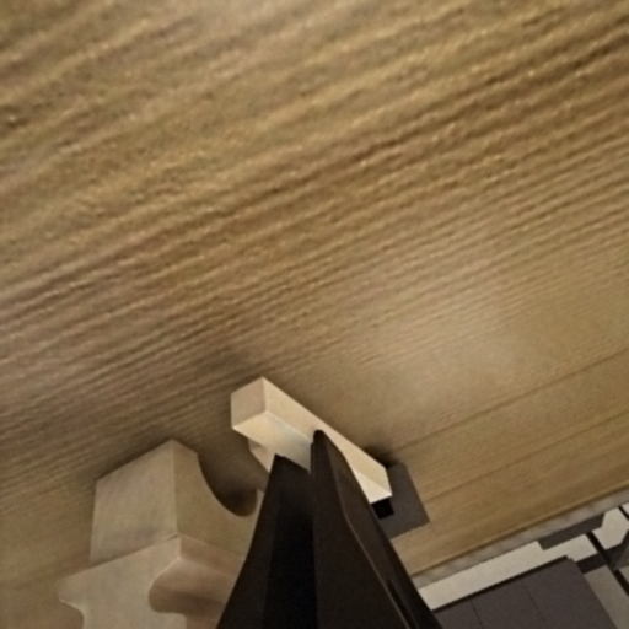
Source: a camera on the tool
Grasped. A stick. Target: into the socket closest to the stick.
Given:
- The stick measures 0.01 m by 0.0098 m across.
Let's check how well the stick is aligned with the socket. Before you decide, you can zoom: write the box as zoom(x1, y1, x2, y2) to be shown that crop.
zoom(300, 430, 430, 560)
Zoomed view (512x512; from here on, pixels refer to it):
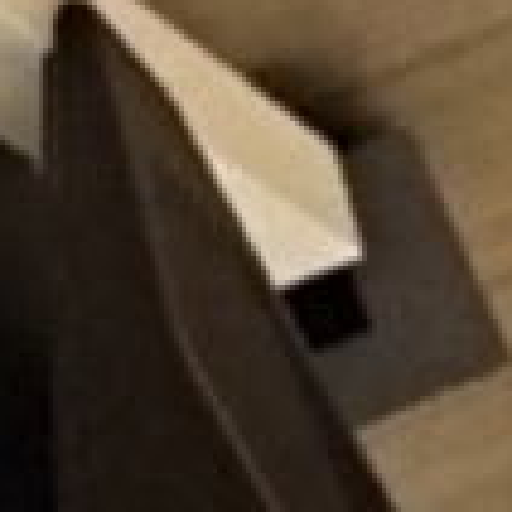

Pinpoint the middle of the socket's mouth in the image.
(293, 291)

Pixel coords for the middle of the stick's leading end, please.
(297, 220)

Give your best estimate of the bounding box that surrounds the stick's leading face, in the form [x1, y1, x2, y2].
[233, 144, 365, 297]

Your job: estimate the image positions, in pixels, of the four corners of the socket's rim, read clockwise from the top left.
(216, 256), (324, 211), (373, 328), (261, 375)

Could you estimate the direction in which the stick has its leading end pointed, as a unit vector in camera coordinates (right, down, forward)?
[0.52, 0.54, 0.67]

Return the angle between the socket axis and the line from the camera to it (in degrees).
4

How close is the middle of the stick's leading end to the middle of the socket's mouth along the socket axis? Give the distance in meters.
Can't tell exactly when looking along the axis: probably 0.0000 to 0.0180 m. A side view would settle it.

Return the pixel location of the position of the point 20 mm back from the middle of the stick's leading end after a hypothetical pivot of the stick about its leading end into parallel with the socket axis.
(278, 203)

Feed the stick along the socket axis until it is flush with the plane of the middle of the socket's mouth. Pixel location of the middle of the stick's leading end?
(306, 228)

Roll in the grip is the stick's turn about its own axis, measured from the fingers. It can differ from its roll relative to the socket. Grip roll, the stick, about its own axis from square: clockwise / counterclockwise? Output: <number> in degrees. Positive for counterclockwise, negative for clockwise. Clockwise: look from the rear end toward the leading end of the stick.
-1

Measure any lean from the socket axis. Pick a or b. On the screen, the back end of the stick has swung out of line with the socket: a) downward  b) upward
b

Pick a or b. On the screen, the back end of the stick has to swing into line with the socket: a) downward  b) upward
a

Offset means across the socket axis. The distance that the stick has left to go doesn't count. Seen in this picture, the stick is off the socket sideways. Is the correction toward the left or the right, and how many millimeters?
Toward the left, 1.4 mm

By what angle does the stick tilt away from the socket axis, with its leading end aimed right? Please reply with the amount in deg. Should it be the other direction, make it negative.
+21

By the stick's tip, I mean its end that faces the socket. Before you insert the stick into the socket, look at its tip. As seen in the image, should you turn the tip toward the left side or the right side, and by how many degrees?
The left side, 21 degrees

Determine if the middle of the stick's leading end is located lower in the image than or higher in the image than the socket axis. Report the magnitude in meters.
0.0053 m higher
